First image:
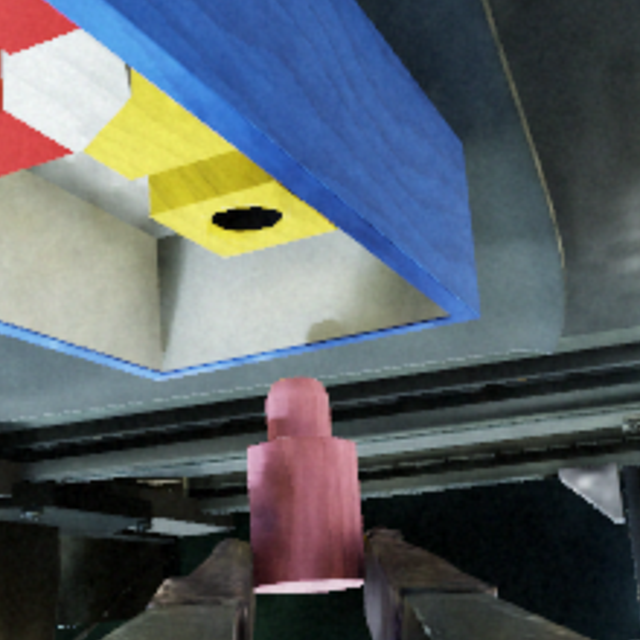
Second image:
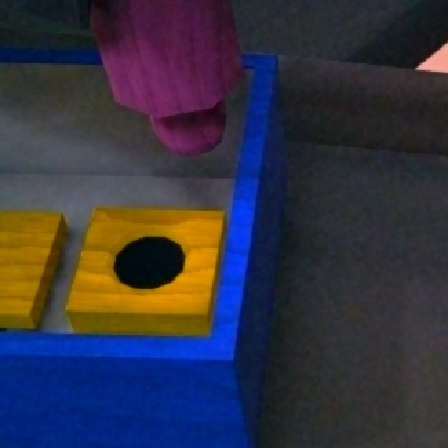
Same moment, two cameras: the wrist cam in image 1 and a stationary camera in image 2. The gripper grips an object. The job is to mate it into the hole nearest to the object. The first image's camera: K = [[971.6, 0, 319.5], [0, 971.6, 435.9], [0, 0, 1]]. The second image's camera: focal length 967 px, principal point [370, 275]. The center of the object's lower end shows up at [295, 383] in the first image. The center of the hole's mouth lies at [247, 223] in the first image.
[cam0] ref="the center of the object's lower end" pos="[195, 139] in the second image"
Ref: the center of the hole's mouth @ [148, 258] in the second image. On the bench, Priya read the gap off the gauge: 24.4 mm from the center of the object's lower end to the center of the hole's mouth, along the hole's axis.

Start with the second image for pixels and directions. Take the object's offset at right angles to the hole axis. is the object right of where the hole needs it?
yes

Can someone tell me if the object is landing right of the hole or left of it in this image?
It's landing right of it.

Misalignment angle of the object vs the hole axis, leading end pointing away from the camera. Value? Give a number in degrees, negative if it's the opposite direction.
-3

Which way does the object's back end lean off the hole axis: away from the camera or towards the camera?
away

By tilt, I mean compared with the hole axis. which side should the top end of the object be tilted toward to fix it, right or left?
right

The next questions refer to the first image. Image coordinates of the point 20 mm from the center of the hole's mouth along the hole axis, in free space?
[255, 346]

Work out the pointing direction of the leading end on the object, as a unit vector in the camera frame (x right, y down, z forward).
[-0.07, -0.97, 0.25]

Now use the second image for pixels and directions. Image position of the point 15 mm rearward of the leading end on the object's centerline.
[172, 50]

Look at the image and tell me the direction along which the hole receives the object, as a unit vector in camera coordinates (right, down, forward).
[-0.01, 0.64, 0.77]

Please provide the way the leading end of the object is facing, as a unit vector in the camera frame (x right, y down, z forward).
[0.06, 0.66, 0.75]

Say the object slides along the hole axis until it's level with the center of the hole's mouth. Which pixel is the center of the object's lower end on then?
[214, 252]

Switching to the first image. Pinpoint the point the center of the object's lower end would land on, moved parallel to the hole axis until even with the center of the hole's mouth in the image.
[285, 241]

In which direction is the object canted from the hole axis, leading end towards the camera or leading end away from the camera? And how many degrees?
4 deg away

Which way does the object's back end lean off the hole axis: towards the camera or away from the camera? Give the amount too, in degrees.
4 deg towards
